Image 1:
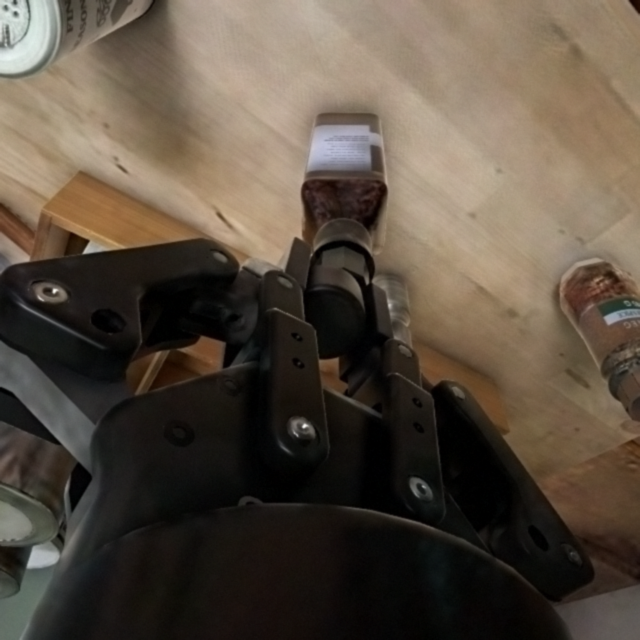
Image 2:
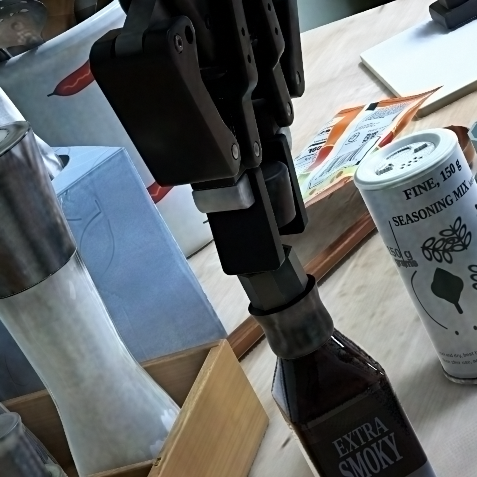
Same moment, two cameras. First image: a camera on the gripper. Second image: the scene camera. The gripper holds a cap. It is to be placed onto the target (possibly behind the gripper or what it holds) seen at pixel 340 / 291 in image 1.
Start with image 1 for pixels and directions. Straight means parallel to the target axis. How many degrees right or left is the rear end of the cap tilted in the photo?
2° right.

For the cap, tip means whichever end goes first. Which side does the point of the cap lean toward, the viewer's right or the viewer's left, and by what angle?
The viewer's left, 2°

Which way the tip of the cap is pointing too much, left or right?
It points too much to the left.

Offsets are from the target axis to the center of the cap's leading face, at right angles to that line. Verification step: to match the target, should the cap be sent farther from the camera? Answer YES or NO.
YES

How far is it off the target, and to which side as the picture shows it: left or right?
5.7 mm to the left

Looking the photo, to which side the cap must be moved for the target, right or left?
Right

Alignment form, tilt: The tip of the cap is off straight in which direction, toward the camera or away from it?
The tip is off straight by 13° away from the camera.

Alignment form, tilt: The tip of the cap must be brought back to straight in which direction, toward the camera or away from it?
The tip must be brought back 13° toward the camera.
